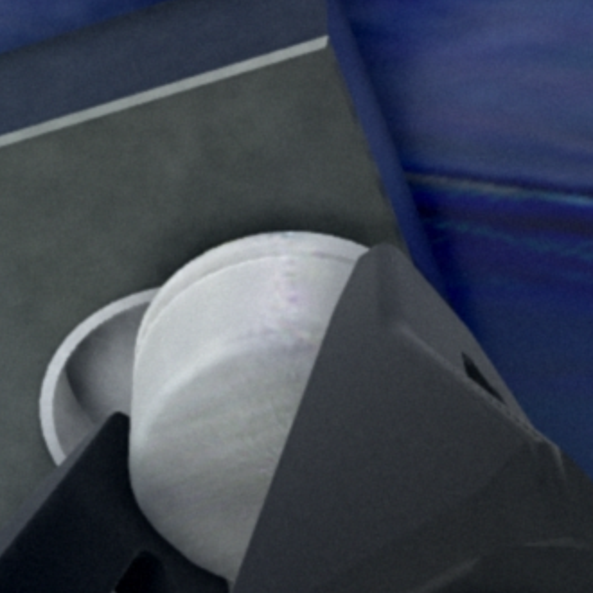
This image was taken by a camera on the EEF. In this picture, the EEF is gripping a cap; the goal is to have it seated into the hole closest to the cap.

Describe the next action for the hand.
Shift the cap 9 mm left and 12 mm farther from the camera. Then guide it straight in.

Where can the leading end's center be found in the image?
(288, 360)

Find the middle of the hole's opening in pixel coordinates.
(200, 416)

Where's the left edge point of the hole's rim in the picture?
(52, 412)

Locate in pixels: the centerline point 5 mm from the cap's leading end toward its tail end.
(290, 393)

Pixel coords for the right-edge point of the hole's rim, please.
(348, 421)

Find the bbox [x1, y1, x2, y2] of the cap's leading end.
[135, 232, 441, 478]

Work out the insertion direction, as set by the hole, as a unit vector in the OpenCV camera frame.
[0.02, -0.43, 0.90]

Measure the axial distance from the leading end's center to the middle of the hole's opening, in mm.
5 mm

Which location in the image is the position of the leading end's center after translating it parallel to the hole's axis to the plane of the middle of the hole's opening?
(288, 330)

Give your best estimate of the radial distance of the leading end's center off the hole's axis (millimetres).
15 mm
